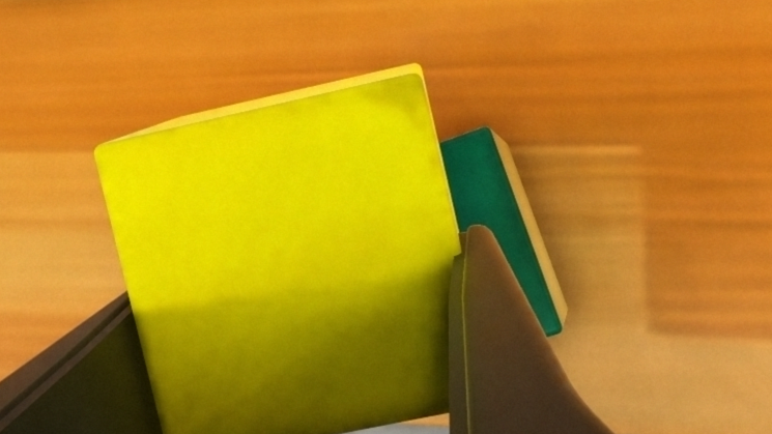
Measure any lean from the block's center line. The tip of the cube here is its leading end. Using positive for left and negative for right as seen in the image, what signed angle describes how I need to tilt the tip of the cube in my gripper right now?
-10°

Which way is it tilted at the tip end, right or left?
left

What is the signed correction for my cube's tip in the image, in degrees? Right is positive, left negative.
10°

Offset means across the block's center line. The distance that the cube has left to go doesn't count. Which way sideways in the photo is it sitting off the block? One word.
left

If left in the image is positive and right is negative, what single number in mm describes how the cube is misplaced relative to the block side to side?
+7.7 mm

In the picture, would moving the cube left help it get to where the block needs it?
No

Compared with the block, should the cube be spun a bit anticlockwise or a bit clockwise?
anticlockwise

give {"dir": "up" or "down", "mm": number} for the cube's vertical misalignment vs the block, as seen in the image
{"dir": "up", "mm": 6.3}

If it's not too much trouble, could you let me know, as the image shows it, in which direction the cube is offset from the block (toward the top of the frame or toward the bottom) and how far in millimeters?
Toward the top of the frame, 6.3 mm

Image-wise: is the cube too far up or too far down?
Too far up

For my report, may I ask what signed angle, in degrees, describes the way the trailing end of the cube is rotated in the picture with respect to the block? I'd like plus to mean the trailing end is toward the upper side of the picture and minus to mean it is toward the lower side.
-11°
